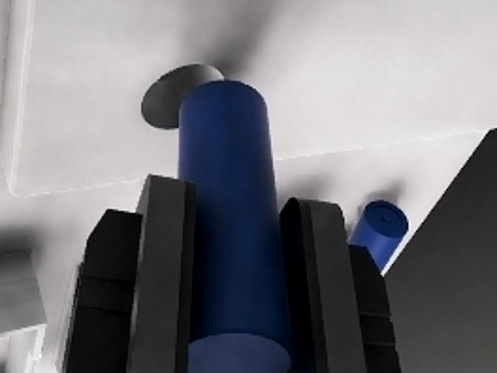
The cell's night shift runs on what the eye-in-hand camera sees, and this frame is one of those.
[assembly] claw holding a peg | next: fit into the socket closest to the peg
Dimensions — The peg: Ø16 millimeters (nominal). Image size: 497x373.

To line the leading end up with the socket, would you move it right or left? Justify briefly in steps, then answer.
Leading end at (223, 111), socket at (183, 98)
Gap along the axis ≈ 8.0 mm
Pushed straight in, it lands at (207, 82)
Its miss has a component of 28.1 px right
Scale that way ≈ 5.26 px/mm
Offset = 28.1 / 5.26 = 5.3 mm
=> Left

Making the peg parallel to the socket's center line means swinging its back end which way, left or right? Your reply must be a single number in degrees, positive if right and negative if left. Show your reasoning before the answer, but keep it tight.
Leading end at (223, 111)
30 mm back along its center line: (228, 245)
If it were straight, that would be at (297, 246)
The difference has a component of 60.5 px left
At about 6.53 px/mm, that's 60.5 / 6.53 = 9.3 mm
Its back end leans asin(9.3 / 30) = 18° that way, so its leading end points right
=> +18

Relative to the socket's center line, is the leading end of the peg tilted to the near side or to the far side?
Far side

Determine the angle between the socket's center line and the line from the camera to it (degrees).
50°

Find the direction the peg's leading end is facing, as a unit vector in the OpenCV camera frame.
[0.00, -0.65, 0.76]

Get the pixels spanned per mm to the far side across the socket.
3.3
